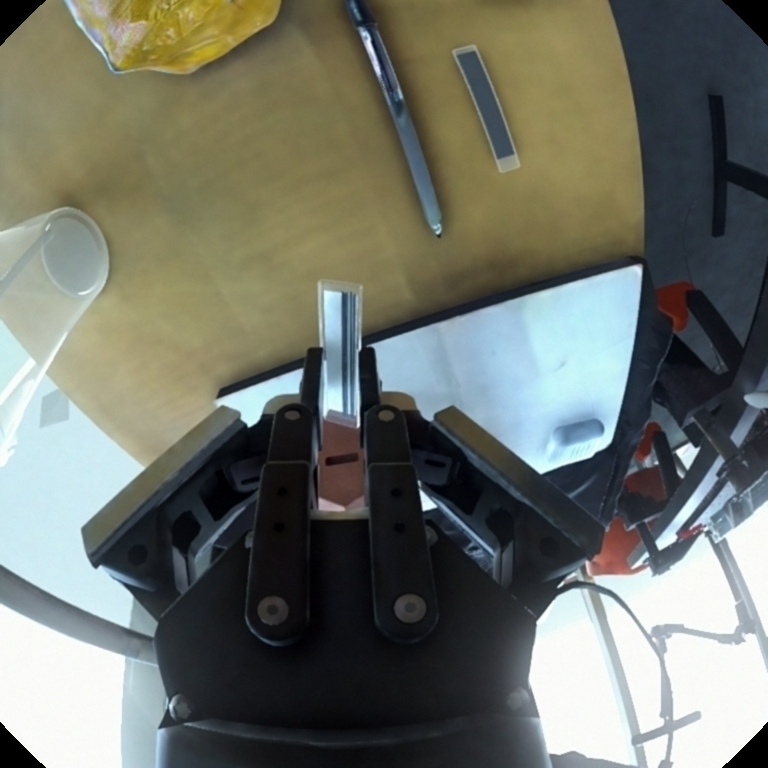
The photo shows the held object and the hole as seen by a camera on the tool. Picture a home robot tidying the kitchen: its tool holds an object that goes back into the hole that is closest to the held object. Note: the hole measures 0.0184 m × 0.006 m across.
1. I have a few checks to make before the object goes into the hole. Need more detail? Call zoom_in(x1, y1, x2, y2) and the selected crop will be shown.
zoom_in(200, 280, 460, 540)
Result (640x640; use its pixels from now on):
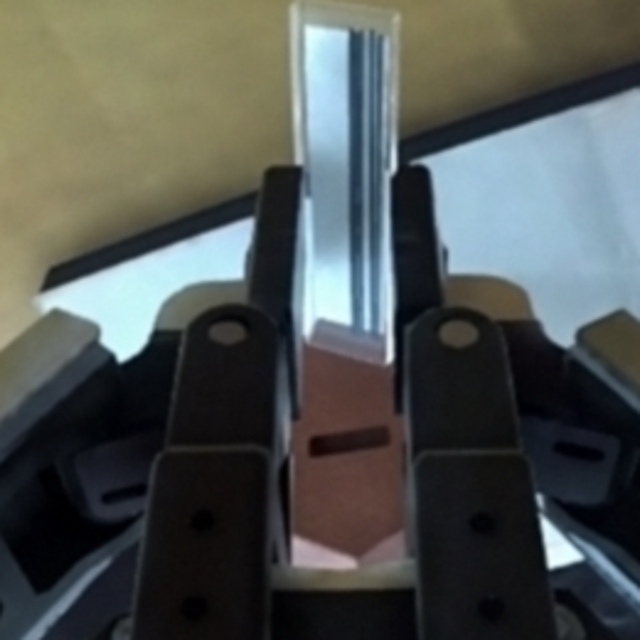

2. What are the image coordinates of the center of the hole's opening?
[348, 441]

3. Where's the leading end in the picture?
[349, 350]

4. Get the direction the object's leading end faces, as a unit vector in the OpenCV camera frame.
[-0.06, 0.80, 0.60]

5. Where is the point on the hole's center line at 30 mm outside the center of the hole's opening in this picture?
[314, 351]

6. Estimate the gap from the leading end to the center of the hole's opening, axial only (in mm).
33

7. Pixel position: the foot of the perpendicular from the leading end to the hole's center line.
[310, 340]

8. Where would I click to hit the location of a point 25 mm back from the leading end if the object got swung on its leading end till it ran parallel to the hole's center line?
[316, 251]

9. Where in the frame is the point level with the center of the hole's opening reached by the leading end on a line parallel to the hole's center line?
[384, 451]

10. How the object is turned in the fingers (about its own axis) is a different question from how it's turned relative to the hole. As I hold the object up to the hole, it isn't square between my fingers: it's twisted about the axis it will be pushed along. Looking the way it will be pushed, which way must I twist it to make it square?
Counterclockwise

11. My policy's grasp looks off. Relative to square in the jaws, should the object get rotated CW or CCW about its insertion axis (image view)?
CCW

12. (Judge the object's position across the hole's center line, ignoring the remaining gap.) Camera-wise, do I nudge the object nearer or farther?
farther

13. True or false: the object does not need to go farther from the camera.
False

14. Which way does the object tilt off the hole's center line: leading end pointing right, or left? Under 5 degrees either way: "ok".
left

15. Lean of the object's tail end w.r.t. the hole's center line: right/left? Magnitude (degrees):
12 degrees right

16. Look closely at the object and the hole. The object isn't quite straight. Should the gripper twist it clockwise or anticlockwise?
anticlockwise
